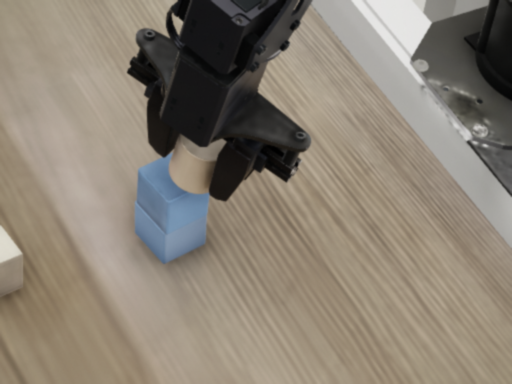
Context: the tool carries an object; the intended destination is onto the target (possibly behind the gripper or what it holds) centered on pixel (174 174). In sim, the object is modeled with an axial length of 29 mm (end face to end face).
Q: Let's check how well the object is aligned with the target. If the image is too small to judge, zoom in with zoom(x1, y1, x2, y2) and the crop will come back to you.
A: zoom(70, 90, 260, 280)
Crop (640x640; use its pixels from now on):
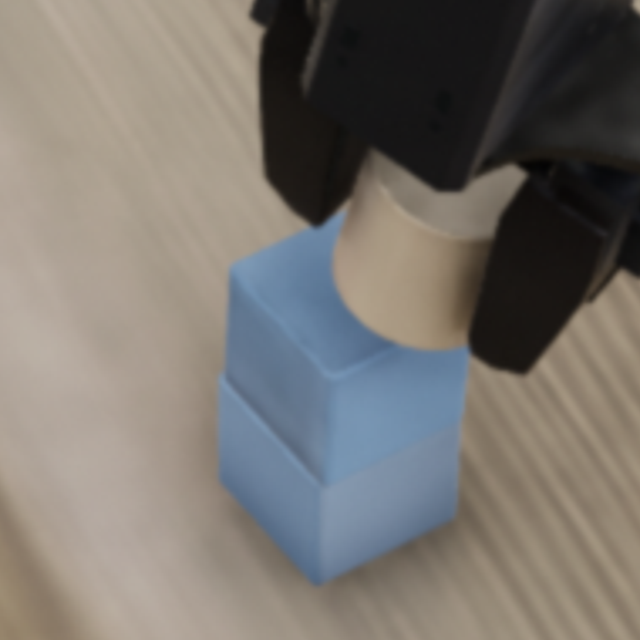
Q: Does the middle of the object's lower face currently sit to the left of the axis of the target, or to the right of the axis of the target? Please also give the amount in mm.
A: 11 mm right
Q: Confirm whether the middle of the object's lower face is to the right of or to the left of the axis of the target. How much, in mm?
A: 11 mm right
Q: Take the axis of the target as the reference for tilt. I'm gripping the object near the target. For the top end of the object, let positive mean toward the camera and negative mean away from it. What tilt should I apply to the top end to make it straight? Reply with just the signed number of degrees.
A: -6
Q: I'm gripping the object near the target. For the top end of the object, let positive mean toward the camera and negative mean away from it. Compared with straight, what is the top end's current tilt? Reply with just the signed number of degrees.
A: 6
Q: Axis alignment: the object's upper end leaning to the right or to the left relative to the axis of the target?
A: Right
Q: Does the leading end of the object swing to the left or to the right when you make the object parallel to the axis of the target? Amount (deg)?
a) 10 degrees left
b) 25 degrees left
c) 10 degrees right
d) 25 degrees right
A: c
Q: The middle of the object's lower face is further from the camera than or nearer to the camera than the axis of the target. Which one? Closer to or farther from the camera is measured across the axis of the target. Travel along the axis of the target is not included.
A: Nearer
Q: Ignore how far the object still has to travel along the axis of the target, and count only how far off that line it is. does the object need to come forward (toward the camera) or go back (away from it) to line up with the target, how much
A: back, 9 mm
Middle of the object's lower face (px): (420, 278)
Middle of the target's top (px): (352, 283)
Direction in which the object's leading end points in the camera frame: [-0.25, 0.59, 0.77]
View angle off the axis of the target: 44 degrees
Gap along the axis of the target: 12 mm
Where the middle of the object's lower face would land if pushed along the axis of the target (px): (416, 330)
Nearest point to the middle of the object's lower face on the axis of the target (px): (355, 231)
